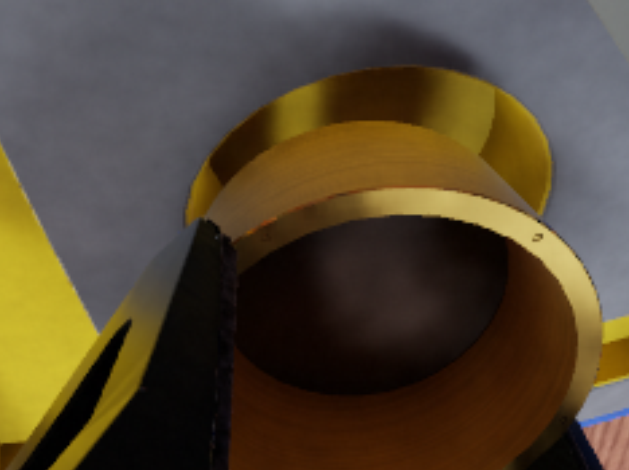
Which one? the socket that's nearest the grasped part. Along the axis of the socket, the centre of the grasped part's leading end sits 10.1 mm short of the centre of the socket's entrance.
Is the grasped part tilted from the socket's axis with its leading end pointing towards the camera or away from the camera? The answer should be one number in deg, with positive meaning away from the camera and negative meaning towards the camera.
16
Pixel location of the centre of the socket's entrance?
(373, 216)
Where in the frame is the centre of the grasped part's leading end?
(360, 270)
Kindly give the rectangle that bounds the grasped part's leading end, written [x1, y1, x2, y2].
[192, 118, 522, 393]
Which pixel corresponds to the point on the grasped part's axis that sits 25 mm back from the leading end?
(385, 378)
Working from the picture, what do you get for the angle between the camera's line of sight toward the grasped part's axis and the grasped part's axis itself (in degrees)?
35°
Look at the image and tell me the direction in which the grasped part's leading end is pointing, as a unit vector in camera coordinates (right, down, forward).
[-0.09, -0.36, 0.93]
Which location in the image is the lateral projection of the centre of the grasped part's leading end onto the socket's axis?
(386, 264)
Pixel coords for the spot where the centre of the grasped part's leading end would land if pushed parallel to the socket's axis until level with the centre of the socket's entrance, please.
(349, 221)
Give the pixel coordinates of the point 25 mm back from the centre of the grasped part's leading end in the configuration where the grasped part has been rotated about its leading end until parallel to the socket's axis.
(392, 410)
